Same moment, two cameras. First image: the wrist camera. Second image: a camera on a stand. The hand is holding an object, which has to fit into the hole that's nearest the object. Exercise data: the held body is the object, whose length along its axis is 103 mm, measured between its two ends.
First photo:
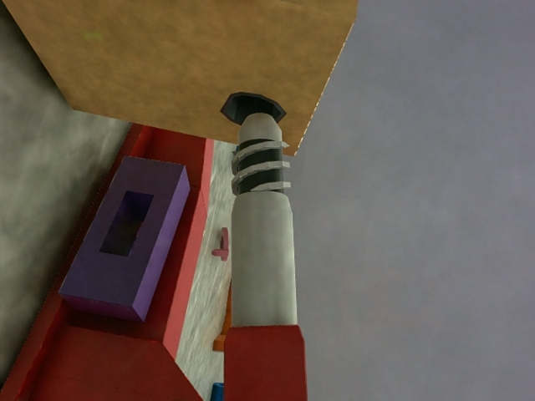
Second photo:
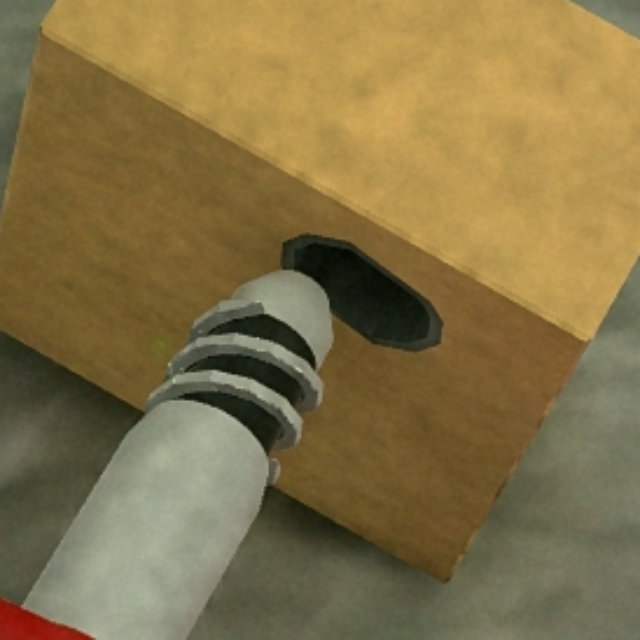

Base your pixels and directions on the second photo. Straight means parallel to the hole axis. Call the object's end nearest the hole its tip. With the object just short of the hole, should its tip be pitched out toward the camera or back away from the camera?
Out toward the camera
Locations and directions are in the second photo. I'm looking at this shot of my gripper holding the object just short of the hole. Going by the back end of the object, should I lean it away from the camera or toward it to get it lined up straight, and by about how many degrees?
Away from the camera, 12°
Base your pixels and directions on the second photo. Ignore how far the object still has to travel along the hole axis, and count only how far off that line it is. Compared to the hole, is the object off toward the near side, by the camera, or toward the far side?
Toward the near side, 1.8 mm.
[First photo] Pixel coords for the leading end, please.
(259, 118)
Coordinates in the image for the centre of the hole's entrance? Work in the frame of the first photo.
(252, 112)
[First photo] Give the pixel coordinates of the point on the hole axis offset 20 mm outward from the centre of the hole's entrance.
(238, 180)
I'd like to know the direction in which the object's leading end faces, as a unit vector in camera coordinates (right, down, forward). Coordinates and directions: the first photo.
[-0.03, -0.96, 0.27]
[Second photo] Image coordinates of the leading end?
(298, 292)
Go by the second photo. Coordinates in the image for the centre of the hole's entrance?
(361, 293)
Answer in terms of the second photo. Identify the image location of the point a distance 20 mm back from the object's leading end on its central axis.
(213, 437)
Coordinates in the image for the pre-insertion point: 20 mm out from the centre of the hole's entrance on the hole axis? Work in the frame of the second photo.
(264, 452)
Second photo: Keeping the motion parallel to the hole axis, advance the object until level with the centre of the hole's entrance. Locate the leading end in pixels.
(319, 259)
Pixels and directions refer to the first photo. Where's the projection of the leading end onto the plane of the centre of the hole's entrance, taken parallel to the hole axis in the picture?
(262, 103)
